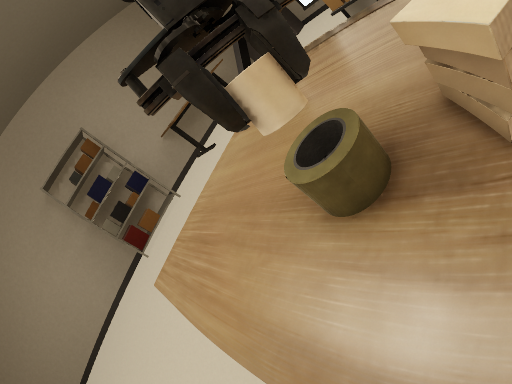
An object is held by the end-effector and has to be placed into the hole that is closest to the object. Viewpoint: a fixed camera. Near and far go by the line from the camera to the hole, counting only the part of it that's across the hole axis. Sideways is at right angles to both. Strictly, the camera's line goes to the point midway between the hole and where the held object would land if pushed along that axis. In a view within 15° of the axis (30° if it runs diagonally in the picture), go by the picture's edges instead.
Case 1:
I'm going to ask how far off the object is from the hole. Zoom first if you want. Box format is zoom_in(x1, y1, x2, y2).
zoom_in(190, 30, 370, 210)
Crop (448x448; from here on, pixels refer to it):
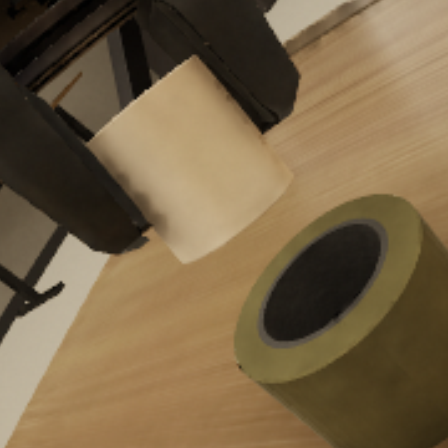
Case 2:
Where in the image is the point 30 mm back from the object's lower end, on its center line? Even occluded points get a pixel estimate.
[141, 105]
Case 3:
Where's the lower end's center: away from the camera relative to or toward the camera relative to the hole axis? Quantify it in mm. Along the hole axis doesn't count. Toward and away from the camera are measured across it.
Away, 1.3 mm
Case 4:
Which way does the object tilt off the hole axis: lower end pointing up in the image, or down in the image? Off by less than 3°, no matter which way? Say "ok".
Down
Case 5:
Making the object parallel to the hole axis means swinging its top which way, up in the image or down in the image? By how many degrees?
Down, 8°
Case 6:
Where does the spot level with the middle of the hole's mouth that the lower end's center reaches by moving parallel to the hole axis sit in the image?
[309, 286]
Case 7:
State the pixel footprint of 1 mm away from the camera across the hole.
2.2
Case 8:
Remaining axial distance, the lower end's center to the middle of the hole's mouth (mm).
23.0 mm
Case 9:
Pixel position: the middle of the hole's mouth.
[319, 280]
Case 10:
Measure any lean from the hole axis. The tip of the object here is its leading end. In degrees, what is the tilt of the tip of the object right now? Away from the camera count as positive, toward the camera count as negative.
-9°
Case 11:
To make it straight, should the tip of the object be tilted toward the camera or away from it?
The tip should be tilted 9° away from the camera.
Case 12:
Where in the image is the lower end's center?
[237, 218]
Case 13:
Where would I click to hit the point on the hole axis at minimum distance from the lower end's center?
[247, 210]
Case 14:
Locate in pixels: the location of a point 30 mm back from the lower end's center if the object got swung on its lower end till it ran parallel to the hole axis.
[126, 120]
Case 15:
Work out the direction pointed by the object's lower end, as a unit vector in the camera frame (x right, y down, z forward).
[0.64, 0.69, 0.33]
